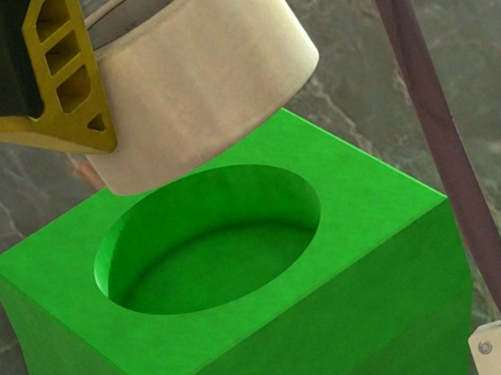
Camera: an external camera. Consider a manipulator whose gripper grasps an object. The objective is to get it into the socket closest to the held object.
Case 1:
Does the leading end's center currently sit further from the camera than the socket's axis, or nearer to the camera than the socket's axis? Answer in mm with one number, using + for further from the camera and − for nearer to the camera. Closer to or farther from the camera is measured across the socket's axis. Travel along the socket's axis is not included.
-16.5
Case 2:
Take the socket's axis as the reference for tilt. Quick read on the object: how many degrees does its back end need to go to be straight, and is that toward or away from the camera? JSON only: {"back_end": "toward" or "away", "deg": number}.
{"back_end": "toward", "deg": 17}
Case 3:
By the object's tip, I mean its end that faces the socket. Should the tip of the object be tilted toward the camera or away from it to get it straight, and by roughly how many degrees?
Away from the camera, 17°
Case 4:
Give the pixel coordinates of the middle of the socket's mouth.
(206, 236)
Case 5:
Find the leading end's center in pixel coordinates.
(213, 120)
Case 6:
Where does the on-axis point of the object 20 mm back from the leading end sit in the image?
(172, 59)
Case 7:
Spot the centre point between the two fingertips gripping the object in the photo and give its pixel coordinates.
(179, 79)
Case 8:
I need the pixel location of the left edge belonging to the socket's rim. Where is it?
(95, 278)
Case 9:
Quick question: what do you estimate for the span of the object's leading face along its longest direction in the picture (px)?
249 px
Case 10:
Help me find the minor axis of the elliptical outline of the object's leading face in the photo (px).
61 px
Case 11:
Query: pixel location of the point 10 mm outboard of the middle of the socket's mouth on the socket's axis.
(196, 209)
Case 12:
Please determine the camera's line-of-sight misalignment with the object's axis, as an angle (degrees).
76°
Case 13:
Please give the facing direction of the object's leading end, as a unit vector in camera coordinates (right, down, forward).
[0.53, 0.80, 0.28]
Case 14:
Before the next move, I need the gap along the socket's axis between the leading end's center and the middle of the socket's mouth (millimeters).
45.1 mm
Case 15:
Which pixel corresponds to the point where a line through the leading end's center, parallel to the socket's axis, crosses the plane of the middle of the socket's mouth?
(262, 251)
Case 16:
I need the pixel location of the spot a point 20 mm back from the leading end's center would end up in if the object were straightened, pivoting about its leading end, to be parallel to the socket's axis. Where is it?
(191, 58)
